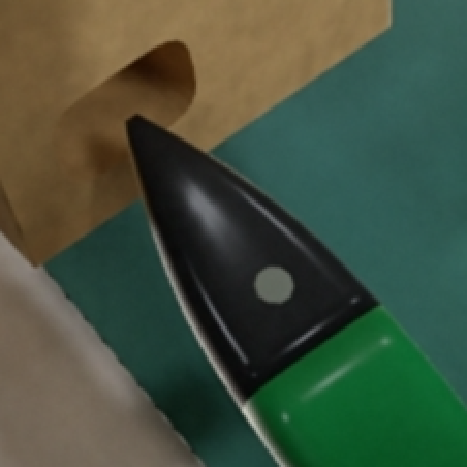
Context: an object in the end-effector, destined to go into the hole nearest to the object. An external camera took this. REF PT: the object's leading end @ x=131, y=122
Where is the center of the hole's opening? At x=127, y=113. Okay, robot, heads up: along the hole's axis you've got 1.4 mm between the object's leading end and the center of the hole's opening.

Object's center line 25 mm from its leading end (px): x=248, y=275
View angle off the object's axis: 68°
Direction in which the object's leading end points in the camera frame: [-0.59, -0.79, 0.17]
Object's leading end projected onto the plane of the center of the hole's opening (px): x=124, y=116
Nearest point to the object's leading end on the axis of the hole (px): x=133, y=119
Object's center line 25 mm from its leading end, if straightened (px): x=256, y=233
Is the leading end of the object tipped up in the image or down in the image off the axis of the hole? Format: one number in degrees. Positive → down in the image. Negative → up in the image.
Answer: -10
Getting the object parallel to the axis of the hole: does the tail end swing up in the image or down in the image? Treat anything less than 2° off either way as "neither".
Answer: Up
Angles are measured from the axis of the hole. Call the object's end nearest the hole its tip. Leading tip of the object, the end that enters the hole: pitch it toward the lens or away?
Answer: Away
